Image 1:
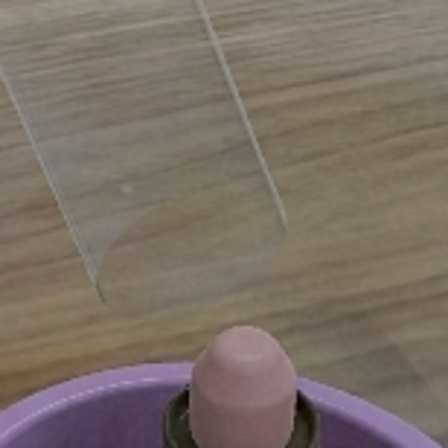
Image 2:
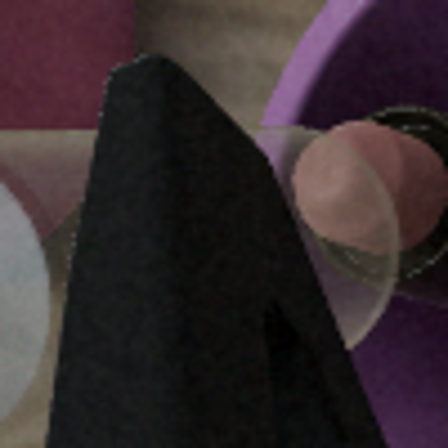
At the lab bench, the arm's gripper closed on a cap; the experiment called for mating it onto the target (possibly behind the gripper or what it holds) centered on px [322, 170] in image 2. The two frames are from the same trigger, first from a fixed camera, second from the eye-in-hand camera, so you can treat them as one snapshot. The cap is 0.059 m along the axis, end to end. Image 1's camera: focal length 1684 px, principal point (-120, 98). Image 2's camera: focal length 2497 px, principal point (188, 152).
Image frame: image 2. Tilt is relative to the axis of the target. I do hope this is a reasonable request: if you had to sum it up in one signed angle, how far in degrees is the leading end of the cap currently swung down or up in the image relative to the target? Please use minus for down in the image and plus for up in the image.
+8°
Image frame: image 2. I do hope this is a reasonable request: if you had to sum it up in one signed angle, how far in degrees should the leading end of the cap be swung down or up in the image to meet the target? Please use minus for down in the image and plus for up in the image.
-8°
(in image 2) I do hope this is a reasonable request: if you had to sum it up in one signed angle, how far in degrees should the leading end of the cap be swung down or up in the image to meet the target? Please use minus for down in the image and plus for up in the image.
-8°
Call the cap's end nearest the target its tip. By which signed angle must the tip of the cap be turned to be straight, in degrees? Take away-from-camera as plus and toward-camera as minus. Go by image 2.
-19°
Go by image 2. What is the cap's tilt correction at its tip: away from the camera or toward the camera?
The tip needs 19° toward the camera.
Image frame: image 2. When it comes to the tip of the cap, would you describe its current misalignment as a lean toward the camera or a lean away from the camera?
Away
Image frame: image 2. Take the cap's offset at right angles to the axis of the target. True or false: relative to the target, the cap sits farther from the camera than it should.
False
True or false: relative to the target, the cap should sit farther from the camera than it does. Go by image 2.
True
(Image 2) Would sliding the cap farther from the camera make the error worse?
No
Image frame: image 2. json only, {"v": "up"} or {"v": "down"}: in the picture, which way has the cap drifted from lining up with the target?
{"v": "down"}
